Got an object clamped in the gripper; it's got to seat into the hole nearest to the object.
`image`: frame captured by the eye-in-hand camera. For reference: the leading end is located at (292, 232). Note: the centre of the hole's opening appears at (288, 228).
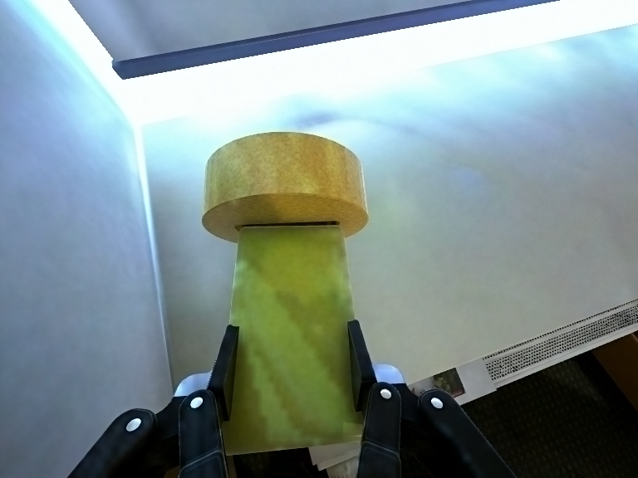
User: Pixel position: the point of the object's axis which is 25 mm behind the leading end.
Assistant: (292, 266)
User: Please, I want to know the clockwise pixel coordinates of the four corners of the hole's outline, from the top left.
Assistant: (232, 225), (340, 220), (336, 232), (242, 236)
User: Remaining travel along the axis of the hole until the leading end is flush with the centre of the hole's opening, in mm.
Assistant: 3.4 mm
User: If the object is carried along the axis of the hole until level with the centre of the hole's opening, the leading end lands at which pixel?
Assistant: (292, 227)
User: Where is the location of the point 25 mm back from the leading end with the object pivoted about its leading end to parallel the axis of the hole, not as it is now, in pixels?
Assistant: (293, 268)
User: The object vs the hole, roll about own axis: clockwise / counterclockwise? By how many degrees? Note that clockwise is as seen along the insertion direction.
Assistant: clockwise, 3 degrees
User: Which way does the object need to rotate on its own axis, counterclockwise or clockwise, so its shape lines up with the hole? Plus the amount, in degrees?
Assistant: counterclockwise, 3 degrees
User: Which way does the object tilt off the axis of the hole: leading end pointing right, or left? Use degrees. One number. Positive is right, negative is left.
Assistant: 1
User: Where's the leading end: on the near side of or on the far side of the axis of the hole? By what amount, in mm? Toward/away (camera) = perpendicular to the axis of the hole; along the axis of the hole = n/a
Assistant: Hard to tell from this view: probably between 4.0 mm to the near side and 6.0 mm to the far side. A closer look or another angle would help.
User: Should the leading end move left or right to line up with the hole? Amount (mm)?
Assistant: left, 2.4 mm
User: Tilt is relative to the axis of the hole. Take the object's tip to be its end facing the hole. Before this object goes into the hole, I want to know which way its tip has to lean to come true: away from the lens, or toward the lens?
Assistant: Toward the lens
